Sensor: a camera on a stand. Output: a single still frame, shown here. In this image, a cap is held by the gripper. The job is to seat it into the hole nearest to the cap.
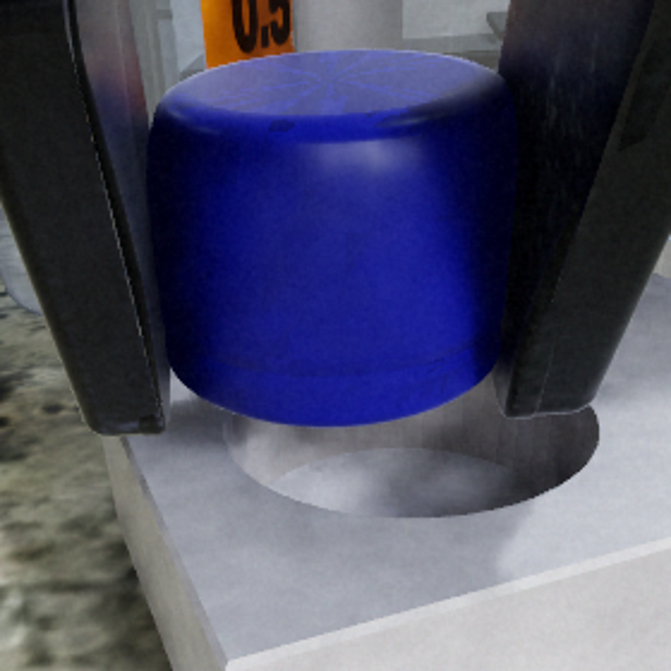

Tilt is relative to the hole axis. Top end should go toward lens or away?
away
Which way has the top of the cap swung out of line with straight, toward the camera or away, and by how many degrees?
Toward the camera, 3.7°
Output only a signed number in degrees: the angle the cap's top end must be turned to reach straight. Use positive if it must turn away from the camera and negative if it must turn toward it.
3.7
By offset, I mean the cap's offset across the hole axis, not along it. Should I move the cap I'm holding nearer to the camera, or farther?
I should move it farther.
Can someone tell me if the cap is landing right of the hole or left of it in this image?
It's landing left of it.
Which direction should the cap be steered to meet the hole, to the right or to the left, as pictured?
It should be steered to the right.
